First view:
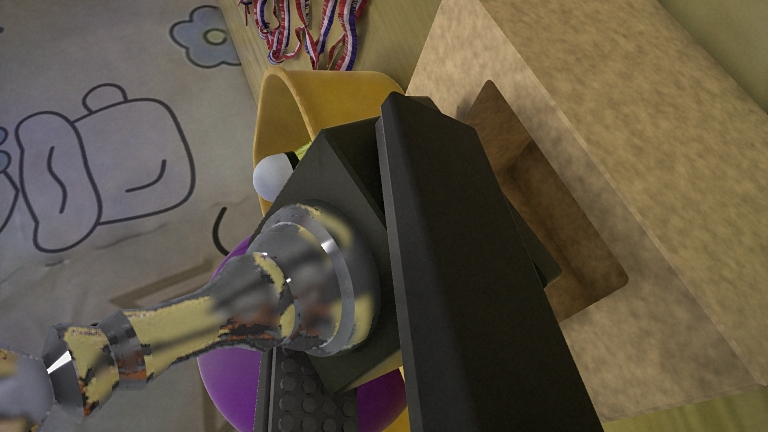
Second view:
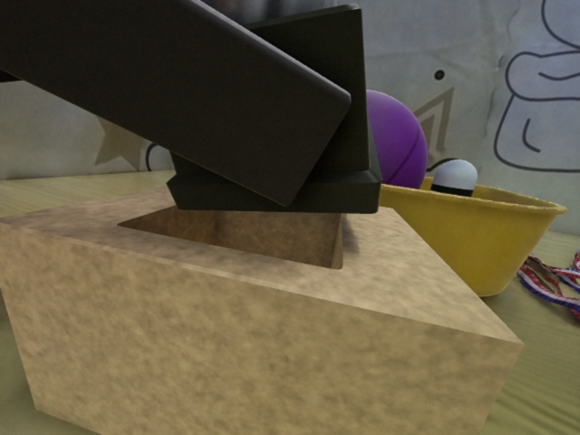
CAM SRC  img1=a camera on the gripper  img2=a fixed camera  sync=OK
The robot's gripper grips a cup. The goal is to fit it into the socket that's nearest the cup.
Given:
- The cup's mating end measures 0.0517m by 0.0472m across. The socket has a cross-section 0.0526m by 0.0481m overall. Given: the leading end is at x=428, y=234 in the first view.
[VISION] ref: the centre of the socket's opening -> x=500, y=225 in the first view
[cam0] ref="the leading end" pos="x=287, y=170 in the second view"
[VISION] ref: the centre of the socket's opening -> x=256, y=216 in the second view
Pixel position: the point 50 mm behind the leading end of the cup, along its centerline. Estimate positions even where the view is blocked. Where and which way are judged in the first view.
x=261, y=297
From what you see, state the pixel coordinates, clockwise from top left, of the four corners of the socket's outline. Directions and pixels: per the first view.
x=488, y=75, x=632, y=281, x=510, y=350, x=423, y=192
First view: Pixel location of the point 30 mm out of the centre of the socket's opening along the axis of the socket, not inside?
x=395, y=260
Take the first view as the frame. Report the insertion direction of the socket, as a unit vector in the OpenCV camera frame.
[0.88, -0.25, 0.41]
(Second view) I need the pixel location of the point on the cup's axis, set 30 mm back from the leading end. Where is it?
x=271, y=57
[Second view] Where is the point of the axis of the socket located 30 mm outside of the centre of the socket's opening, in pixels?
x=264, y=112
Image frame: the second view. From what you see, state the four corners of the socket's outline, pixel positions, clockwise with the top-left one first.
x=112, y=224, x=217, y=191, x=341, y=211, x=343, y=271
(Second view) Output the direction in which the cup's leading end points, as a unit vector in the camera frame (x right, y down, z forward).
[0.12, 0.81, 0.57]
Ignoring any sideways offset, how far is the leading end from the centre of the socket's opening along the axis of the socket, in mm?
14 mm
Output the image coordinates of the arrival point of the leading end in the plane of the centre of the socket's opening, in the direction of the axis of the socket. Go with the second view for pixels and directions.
x=282, y=213
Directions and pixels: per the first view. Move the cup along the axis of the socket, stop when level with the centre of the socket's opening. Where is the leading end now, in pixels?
x=474, y=219
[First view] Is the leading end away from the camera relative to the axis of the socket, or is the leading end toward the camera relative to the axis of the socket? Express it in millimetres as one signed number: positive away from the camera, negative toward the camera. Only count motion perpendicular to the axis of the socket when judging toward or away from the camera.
10
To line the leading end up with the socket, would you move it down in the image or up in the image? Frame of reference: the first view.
Down
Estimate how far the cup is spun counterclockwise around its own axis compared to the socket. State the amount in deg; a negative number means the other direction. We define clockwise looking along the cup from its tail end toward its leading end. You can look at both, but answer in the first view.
-1
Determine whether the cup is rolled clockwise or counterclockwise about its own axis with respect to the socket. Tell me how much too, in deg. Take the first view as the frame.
Clockwise, 1°
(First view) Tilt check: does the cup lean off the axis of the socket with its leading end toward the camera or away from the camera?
Away
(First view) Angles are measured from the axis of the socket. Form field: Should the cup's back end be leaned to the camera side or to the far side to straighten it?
The back end should be leaned 23° to the far side.
